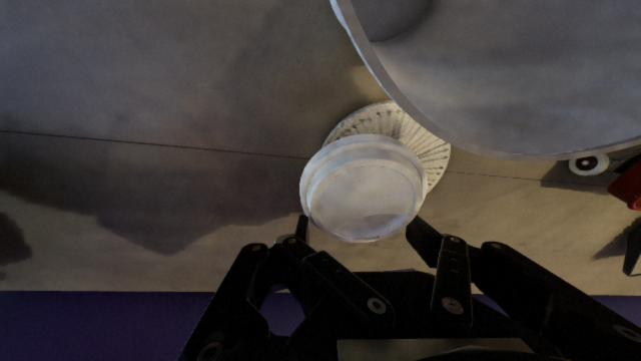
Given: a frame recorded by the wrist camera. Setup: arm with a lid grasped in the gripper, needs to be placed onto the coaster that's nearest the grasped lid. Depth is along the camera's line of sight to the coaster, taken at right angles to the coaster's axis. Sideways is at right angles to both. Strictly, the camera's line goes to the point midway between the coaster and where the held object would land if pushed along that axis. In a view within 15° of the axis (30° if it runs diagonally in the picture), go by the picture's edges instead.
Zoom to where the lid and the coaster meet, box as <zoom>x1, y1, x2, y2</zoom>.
<zoom>170, 0, 520, 350</zoom>
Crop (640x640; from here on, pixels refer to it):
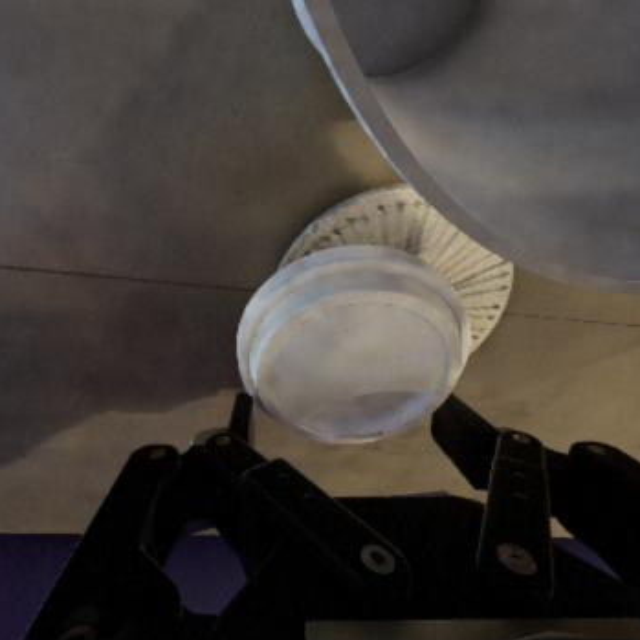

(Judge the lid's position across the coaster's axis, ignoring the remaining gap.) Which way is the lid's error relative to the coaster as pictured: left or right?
Left

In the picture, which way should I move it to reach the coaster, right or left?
right

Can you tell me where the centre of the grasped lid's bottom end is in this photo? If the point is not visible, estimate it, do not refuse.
[347, 349]

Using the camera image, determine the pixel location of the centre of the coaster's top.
[389, 312]

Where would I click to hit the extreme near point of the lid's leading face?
[300, 257]

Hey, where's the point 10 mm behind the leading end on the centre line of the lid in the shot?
[351, 366]

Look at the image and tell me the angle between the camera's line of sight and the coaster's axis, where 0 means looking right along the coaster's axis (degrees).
39

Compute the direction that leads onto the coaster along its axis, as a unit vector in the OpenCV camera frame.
[-0.06, -0.59, 0.81]

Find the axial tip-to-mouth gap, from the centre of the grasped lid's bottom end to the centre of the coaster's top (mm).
15.7

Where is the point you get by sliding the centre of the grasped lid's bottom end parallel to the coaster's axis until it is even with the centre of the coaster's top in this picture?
[339, 327]

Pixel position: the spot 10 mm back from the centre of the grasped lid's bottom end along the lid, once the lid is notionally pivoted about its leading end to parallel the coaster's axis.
[353, 366]

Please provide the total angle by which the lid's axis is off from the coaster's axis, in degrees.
3
